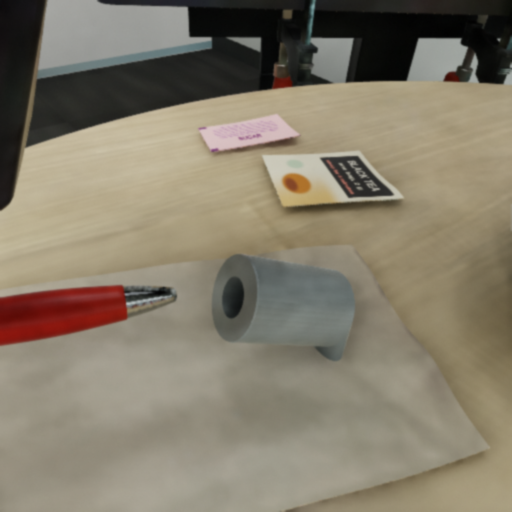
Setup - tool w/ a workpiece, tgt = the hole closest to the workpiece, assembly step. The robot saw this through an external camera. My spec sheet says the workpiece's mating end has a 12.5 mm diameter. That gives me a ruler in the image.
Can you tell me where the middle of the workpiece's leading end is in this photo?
(175, 294)
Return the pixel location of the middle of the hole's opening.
(232, 297)
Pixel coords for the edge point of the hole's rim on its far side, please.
(222, 296)
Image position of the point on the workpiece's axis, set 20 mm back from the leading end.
(107, 304)
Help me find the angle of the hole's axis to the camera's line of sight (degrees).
59
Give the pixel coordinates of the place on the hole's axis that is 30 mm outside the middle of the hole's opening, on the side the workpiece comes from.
(140, 287)
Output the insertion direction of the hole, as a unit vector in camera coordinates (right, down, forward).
[0.83, 0.14, 0.54]
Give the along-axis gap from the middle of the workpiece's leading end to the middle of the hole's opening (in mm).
16.8
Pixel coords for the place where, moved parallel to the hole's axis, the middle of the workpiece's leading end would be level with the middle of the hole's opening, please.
(223, 299)
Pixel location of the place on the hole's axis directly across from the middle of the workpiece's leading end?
(183, 292)
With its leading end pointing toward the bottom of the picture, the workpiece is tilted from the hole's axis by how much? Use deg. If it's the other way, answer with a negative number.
-15
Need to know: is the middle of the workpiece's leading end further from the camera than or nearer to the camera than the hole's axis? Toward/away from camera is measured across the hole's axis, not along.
Further
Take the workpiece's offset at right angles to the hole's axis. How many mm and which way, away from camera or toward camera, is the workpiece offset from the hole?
5.4 mm away from the camera.
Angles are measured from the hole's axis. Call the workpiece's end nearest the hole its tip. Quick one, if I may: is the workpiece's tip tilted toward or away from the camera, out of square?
Toward
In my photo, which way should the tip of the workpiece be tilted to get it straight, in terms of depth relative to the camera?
Away from the camera
